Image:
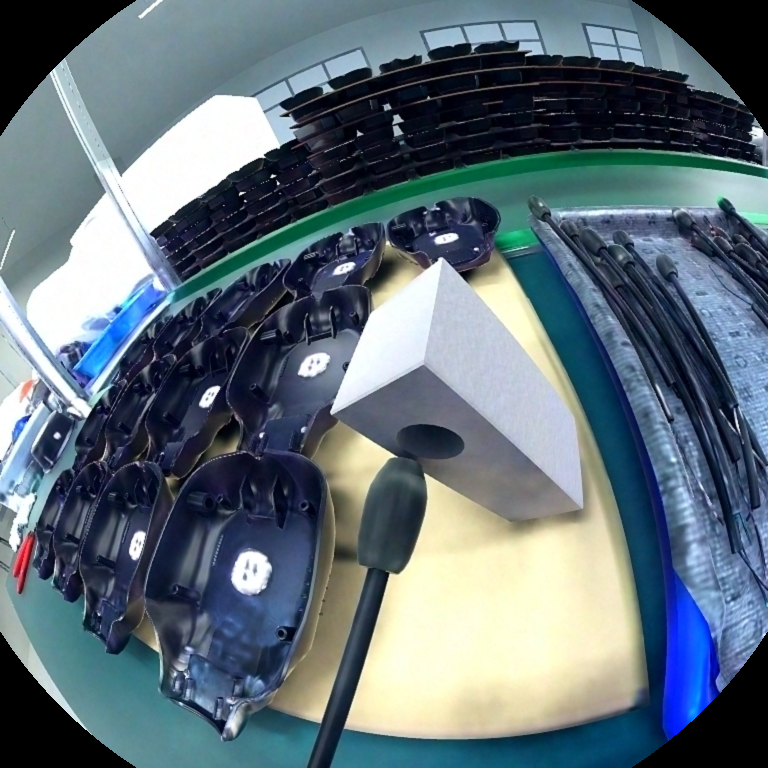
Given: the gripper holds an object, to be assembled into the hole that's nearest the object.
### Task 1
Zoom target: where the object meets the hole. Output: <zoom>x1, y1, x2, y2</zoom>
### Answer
<zoom>280, 400, 560, 680</zoom>
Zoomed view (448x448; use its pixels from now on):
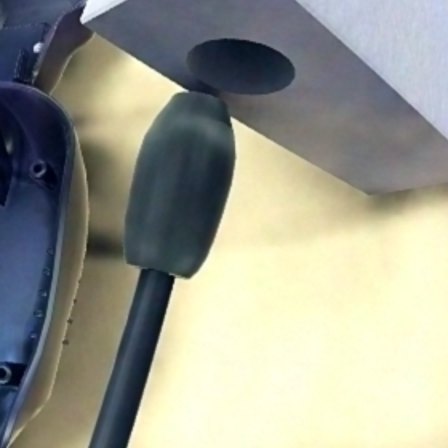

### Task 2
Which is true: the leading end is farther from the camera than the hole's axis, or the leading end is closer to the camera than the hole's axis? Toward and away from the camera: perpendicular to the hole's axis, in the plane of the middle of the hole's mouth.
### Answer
farther

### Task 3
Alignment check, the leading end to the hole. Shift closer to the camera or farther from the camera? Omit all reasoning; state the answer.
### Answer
closer

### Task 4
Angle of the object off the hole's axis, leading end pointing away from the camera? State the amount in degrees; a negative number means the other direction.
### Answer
-1.4

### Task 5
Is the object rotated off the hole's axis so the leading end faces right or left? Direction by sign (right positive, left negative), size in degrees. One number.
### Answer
0.3

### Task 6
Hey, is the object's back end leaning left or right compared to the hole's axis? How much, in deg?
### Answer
0.3 degrees left
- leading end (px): (199, 104)
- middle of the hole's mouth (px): (240, 69)
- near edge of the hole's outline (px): (247, 40)
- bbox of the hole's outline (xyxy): [186, 39, 295, 94]
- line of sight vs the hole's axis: 60.6 degrees
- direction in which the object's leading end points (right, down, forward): [0.23, -0.77, 0.60]
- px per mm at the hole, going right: 7.1
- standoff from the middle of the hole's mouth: 1.7 mm
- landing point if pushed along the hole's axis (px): (201, 95)
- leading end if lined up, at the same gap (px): (238, 80)
